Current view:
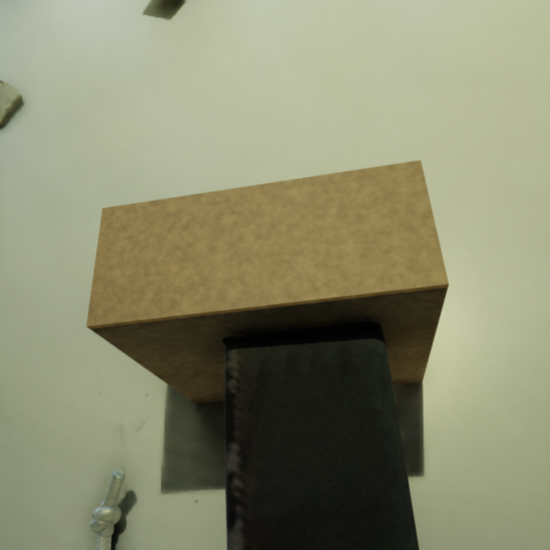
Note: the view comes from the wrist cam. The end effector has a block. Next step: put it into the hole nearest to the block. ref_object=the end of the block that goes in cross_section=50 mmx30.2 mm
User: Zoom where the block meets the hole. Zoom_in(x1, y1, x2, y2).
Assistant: zoom_in(130, 200, 470, 540)
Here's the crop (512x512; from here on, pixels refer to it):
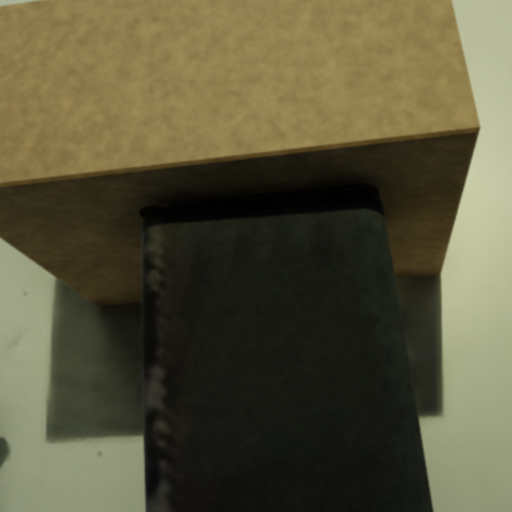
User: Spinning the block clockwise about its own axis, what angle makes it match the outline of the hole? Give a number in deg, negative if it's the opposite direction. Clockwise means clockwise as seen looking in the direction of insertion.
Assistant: -1
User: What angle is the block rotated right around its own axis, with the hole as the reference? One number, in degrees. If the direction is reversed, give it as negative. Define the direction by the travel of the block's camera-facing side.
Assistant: 1
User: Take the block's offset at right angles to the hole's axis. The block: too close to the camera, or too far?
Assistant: Too close
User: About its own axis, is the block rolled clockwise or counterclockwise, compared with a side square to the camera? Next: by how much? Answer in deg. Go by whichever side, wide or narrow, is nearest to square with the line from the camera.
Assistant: 4° counterclockwise
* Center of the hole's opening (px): [265, 219]
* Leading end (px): [264, 213]
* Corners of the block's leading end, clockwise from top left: [144, 203], [373, 178], [371, 222], [172, 243]
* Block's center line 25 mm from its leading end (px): [274, 331]
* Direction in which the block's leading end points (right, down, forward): [-0.06, -0.89, 0.45]
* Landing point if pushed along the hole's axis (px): [264, 213]
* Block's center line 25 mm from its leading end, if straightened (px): [273, 330]
